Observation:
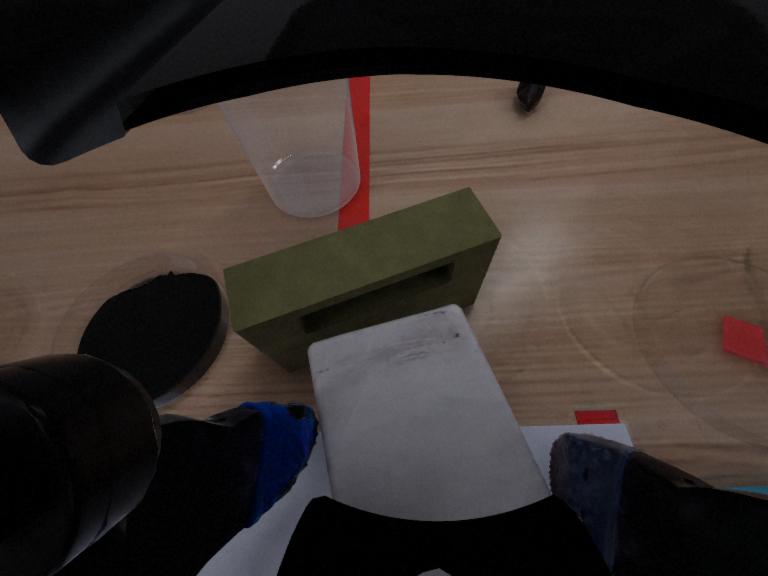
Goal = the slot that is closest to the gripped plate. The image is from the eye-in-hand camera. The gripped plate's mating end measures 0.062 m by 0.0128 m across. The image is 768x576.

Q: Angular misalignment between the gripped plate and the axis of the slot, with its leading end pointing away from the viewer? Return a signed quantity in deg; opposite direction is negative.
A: 6
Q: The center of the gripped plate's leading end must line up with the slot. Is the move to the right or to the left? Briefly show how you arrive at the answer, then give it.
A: Leading end at (385, 327), slot at (378, 299)
Gap along the axis ≈ 11.8 mm
Pushed straight in, it lands at (375, 302)
Its miss has a component of 4.8 px to the left
Scale that way ≈ 2.41 px/mm
Offset = 4.8 / 2.41 = 2.0 mm
=> right
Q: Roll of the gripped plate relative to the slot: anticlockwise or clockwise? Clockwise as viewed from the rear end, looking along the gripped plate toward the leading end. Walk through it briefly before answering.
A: Across its leading end, its midline runs from (310, 348) to (455, 308)
Matched to the slot, that would run from (311, 350) to (456, 306)
So it's rolled about 3° clockwise
=> clockwise
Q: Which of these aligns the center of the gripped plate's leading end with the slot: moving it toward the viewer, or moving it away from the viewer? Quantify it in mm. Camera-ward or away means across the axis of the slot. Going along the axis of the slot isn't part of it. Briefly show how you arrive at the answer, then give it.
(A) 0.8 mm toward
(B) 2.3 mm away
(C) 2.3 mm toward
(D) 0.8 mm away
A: Leading end at (385, 327), slot at (378, 299)
Gap along the axis ≈ 11.8 mm
Pushed straight in, it lands at (375, 302)
Its miss has a component of 2.4 px away from the viewer
Scale that way ≈ 1.03 px/mm
Offset = 2.4 / 1.03 = 2.3 mm
=> C
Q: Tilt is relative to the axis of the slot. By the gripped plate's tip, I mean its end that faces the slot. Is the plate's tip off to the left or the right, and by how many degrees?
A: The right, 3°
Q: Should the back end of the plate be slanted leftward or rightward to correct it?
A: It should be slanted rightward.
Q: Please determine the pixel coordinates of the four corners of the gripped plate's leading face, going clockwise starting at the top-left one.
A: (306, 341), (457, 300), (453, 315), (313, 354)
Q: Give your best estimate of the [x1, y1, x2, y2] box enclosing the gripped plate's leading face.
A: [306, 300, 457, 354]
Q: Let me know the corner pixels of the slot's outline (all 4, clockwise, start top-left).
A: (294, 318), (455, 261), (450, 282), (306, 334)
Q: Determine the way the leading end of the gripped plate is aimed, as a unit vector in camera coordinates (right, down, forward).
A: [-0.27, -0.79, 0.55]
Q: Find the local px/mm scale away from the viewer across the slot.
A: 1.0
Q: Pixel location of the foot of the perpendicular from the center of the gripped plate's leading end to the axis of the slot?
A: (388, 323)
